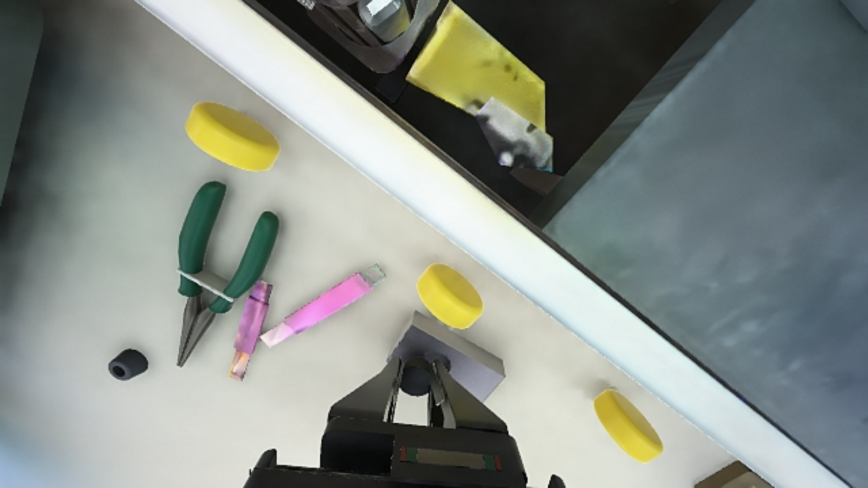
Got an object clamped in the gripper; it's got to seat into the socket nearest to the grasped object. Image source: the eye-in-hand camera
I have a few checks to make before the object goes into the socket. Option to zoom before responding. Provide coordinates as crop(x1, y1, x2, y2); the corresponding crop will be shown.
crop(350, 300, 490, 440)
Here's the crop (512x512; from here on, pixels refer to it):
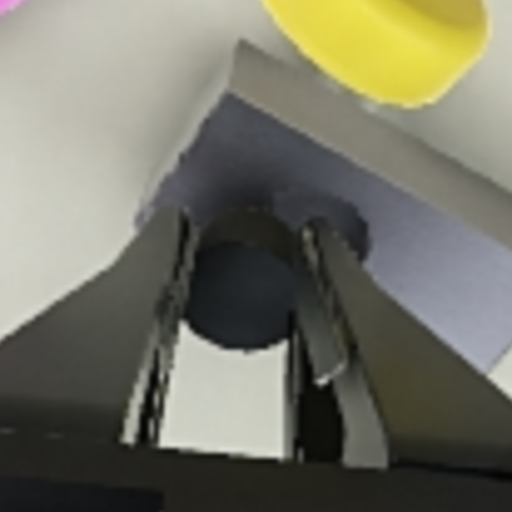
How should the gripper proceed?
Move the object 9.9 mm right and 1.8 mm towards the camera. Then slide it straight in.
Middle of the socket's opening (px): (308, 239)
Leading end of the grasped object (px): (249, 248)
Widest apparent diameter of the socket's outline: 124 px
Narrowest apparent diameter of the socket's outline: 100 px
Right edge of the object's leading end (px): (303, 258)
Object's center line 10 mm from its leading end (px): (240, 290)
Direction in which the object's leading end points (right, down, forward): [0.10, -0.30, 0.95]
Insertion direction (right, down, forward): [0.09, -0.31, 0.95]
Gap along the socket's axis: 2.8 mm
